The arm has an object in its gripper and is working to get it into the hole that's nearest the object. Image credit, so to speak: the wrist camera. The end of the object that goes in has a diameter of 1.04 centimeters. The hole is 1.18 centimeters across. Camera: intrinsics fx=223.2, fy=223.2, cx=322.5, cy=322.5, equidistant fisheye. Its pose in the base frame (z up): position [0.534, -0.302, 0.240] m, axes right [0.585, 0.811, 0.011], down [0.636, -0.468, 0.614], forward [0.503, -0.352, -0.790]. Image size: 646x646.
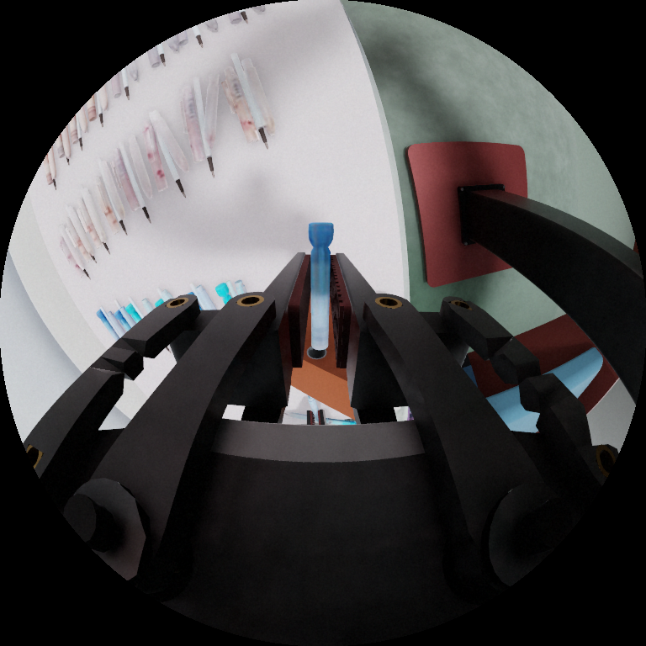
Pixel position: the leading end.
(319, 345)

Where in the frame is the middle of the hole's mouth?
(316, 352)

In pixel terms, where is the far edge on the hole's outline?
(316, 345)

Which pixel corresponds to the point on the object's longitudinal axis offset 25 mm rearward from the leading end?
(320, 309)

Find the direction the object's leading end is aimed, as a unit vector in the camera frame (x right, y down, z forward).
[-0.01, 0.90, 0.44]

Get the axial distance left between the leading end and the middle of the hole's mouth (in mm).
9.5

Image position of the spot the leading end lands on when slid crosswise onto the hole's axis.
(316, 341)

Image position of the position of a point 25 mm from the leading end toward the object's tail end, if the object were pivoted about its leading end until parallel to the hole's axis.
(320, 313)

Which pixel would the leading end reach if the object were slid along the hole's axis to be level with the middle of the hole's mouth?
(319, 355)

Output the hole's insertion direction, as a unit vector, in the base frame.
[0.80, -0.60, 0.00]

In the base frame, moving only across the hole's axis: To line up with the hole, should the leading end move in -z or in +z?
-z

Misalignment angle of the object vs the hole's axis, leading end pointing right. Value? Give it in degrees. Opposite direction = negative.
0

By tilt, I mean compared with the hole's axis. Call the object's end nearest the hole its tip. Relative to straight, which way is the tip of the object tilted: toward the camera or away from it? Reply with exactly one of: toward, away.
toward

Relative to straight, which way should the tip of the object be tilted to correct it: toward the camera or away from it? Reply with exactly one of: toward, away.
away

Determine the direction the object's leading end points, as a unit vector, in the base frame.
[0.79, -0.58, 0.20]

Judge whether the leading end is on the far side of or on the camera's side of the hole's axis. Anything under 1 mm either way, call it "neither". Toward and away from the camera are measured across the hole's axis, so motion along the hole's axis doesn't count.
camera's side

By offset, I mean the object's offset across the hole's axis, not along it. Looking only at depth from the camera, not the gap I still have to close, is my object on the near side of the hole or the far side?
It's on the near side.

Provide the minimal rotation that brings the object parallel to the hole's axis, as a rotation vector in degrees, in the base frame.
[7, 9, 0]
